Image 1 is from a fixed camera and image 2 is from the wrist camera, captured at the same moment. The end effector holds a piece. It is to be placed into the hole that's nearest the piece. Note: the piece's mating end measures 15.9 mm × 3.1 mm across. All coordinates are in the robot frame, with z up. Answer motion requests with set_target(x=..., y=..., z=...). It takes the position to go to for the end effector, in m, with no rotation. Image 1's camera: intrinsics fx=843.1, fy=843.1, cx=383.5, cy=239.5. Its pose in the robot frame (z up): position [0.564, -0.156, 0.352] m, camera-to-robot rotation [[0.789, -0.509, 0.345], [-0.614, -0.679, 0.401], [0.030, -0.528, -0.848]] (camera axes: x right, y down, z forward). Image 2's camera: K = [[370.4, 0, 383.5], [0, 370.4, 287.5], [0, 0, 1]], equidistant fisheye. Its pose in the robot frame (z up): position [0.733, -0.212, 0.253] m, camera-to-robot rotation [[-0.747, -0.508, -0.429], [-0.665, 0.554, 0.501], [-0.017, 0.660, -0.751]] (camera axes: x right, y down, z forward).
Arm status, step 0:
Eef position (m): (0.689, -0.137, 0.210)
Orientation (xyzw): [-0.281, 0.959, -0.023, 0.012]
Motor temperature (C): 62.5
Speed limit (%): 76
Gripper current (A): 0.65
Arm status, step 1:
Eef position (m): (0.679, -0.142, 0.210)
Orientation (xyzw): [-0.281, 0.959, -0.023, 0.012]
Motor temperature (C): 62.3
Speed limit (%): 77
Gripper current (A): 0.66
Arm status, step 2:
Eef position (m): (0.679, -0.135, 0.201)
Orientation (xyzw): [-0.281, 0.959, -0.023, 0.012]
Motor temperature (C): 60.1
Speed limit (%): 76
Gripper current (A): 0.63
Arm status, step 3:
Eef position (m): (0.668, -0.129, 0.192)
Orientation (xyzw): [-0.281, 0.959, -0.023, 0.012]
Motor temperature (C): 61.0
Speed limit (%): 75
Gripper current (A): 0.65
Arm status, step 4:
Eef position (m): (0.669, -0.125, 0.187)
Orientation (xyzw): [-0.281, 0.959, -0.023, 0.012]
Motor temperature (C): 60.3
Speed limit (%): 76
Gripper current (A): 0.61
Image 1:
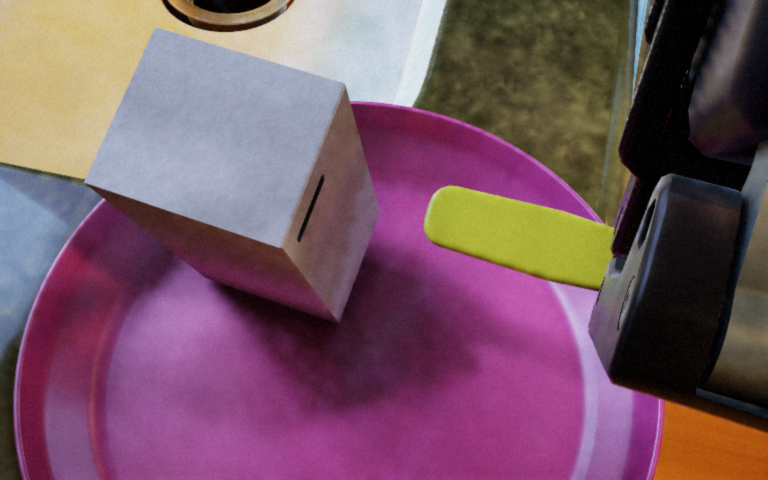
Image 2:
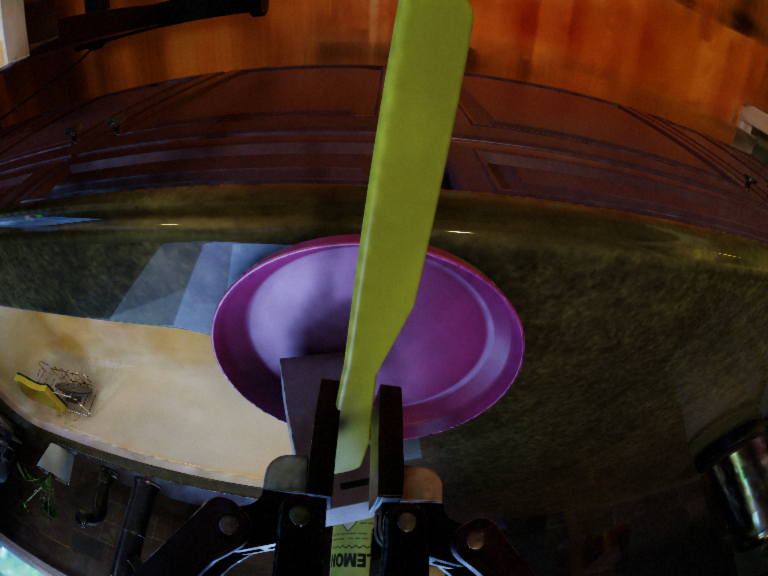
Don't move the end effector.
set_target(x=0.669, y=-0.125, z=0.187)
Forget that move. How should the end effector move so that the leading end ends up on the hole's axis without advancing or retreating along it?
set_target(x=0.662, y=-0.129, z=0.185)
